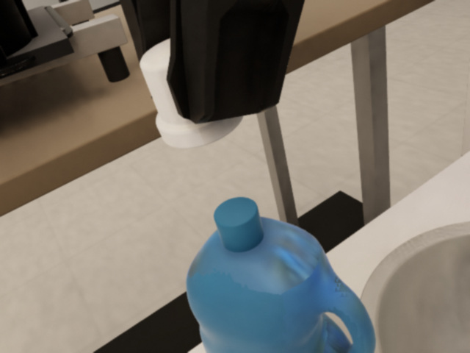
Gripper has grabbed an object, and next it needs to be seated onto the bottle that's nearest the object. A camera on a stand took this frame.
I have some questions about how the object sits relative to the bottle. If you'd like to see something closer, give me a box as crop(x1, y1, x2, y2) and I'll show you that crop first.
crop(120, 10, 360, 250)
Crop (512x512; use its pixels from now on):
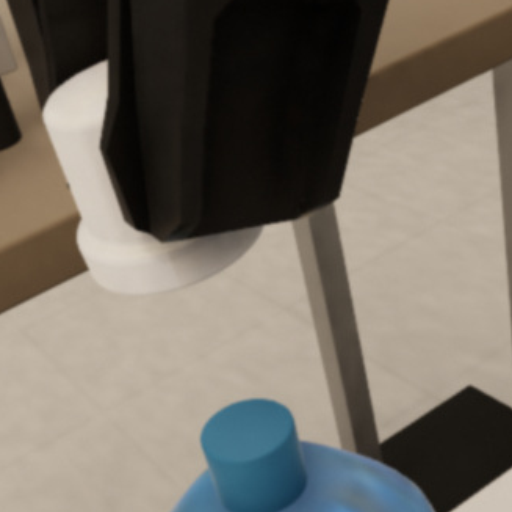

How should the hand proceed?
Swing the object's tail end 4° right and 3° farther from the camera, pivoting on its leading end. Move the object 1.7 mm right. Then push it straight on.

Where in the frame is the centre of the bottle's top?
(246, 427)

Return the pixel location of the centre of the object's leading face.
(178, 240)

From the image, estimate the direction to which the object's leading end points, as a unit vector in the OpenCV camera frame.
[0.28, 0.75, 0.60]

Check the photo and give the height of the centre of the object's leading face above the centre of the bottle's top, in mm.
35.4

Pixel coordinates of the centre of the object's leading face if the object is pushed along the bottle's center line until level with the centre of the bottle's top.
(236, 434)
